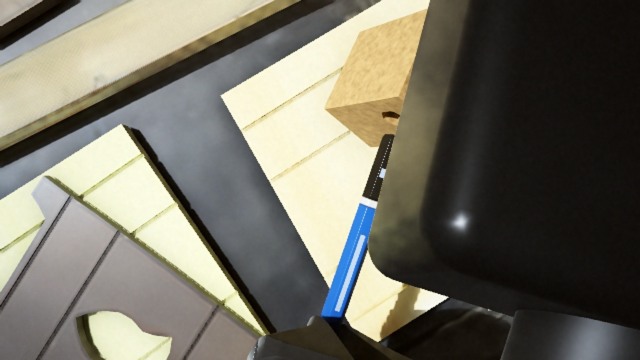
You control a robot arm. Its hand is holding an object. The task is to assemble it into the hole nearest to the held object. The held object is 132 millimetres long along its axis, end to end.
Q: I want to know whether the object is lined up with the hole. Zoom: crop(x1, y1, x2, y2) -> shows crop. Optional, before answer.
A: crop(320, 90, 460, 230)
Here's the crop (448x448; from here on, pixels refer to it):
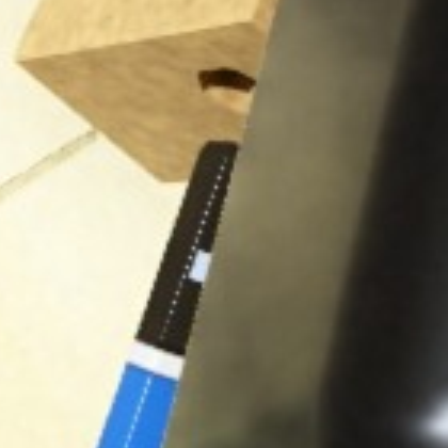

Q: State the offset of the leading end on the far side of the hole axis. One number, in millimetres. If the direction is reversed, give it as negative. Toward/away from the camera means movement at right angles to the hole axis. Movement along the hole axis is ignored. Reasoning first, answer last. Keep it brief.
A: Leading end at (241, 144), hole at (234, 90)
Gap along the axis ≈ 8.9 mm
Pushed straight in, it lands at (270, 74)
Its miss has a component of 27.7 px nearer to the camera
Scale that way ≈ 4.31 px/mm
Offset = 27.7 / 4.31 = 6.4 mm
So: -6.4

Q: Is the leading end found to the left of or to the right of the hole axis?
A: right

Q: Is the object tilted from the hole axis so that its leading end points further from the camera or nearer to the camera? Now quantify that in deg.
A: 20° nearer
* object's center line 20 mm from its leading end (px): (178, 324)
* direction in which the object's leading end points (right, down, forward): [0.32, -0.95, -0.05]
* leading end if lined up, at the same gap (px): (205, 158)
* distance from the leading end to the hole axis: 7.1 mm
